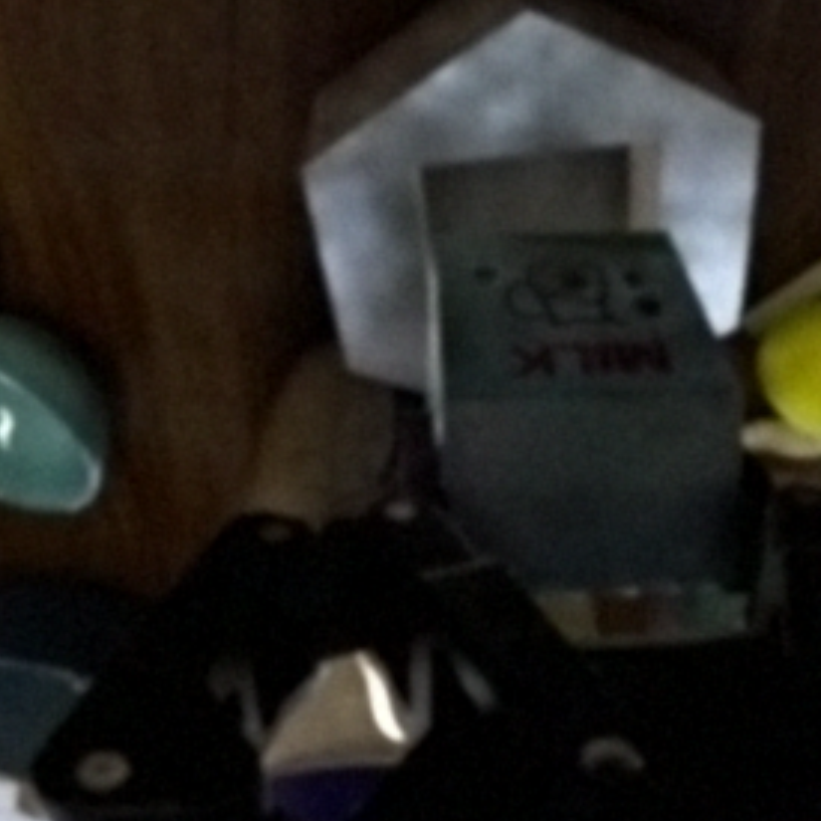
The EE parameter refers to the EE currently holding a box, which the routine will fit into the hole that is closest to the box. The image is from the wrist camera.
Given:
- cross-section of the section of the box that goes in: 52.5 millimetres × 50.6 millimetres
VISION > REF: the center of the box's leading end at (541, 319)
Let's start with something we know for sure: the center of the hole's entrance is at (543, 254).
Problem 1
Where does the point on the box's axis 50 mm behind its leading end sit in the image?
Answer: (576, 484)

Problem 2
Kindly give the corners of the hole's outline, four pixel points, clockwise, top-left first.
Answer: (409, 166), (662, 140), (653, 329), (438, 354)

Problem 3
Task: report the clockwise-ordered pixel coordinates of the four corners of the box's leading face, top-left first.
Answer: (430, 227), (668, 227), (633, 396), (428, 401)

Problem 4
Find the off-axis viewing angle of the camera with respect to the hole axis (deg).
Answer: 35°

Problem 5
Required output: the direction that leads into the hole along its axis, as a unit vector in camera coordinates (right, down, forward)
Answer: [-0.03, -0.66, 0.75]

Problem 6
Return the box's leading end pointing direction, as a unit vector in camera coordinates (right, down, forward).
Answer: [-0.03, -0.65, 0.76]

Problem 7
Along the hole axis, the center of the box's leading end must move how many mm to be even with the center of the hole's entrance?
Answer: 18.6 mm

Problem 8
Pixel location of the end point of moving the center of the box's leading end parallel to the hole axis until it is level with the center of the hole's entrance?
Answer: (531, 272)

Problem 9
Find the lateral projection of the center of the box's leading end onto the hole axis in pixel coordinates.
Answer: (555, 300)

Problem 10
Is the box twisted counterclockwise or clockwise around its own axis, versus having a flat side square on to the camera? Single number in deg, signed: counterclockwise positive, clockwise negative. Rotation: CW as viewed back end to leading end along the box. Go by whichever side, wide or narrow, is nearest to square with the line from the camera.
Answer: -15

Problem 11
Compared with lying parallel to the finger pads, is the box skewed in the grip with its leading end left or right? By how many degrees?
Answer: 0°

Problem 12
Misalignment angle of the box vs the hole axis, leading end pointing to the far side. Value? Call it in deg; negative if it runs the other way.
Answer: 1

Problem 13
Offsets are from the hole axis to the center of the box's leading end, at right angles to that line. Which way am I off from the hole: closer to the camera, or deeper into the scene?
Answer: Deeper into the scene.

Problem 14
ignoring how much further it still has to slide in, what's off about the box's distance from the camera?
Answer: it's too far

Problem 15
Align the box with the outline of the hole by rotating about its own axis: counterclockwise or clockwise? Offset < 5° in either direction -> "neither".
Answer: Counterclockwise

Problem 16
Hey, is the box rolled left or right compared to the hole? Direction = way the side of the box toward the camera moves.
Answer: Right

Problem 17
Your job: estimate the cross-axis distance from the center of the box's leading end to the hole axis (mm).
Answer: 6.1 mm
